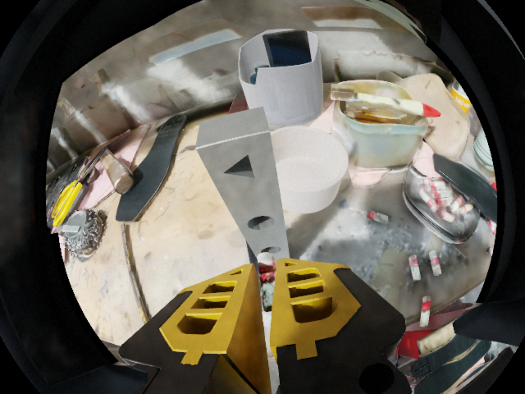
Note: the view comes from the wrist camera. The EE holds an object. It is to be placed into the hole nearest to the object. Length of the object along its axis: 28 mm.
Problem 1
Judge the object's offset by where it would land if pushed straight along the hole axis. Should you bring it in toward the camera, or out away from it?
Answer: In toward the camera

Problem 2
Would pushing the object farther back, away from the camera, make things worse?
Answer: Yes

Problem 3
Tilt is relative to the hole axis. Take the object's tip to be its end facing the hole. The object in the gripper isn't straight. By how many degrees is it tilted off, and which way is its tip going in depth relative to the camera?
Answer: 5°, tip toward the camera
